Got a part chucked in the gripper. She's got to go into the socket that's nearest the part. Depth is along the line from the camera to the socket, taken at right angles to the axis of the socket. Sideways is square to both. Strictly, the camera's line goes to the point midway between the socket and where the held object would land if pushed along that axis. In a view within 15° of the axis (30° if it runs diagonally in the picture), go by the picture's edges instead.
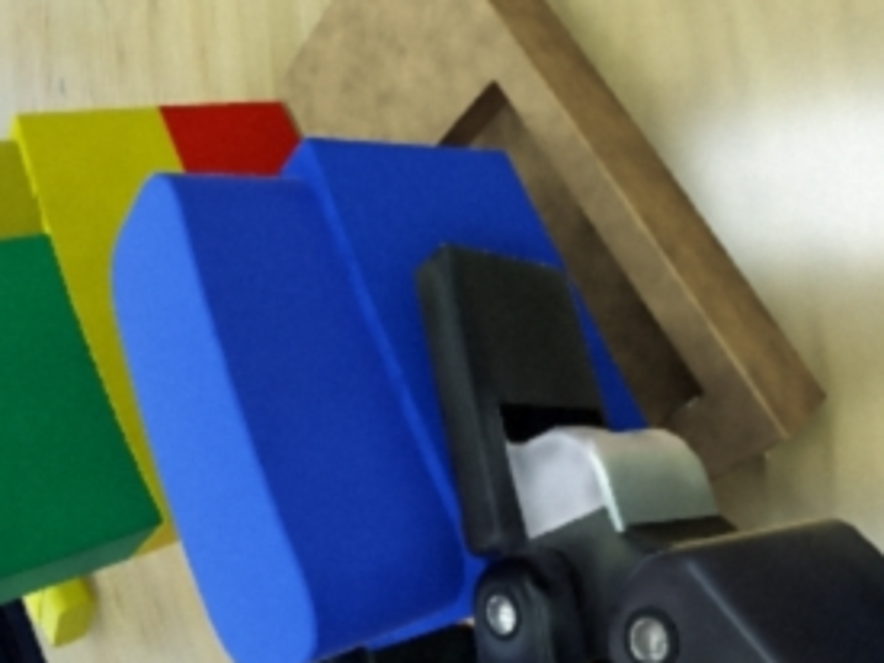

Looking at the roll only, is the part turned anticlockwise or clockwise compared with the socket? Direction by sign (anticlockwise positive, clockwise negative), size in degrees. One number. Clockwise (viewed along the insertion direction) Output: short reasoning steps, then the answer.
Across its leading end, its midline runs from (450, 202) to (616, 542)
Matched to the socket, that would run from (449, 204) to (618, 540)
So it's rolled about 1° clockwise
Answer: -1

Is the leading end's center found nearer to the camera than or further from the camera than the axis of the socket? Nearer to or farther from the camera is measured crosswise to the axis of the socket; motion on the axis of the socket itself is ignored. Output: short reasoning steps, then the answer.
Leading end at (527, 364), socket at (534, 281)
Gap along the axis ≈ 12.6 mm
Pushed straight in, it lands at (572, 344)
Its miss has a component of 12.4 px nearer to the camera
Scale that way ≈ 4.47 px/mm
Offset = 12.4 / 4.47 = 2.8 mm
Answer: nearer

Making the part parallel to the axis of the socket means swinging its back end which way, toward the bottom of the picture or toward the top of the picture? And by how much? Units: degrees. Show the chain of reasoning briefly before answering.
Leading end at (527, 364)
50 mm back along its center line: (247, 417)
If it were straight, that would be at (267, 471)
The difference has a component of 57.8 px toward the top of the picture
At about 8.38 px/mm, that's 57.8 / 8.38 = 6.9 mm
Its back end leans asin(6.9 / 50) = 8° that way, so its leading end points toward the bottom of the picture
Answer: down, 8 deg

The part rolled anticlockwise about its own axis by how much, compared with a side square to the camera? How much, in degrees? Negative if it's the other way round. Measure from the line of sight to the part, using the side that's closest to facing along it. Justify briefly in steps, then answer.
Across its leading end, its midline runs from (450, 202) to (616, 542)
Square to the camera, that would run from (486, 177) to (570, 552)
So it's rolled about 18° anticlockwise
Answer: 18

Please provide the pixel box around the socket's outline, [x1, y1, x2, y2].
[399, 77, 706, 475]

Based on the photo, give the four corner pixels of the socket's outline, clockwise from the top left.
(494, 77), (706, 394), (574, 475), (399, 188)

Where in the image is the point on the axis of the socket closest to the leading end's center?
(487, 296)
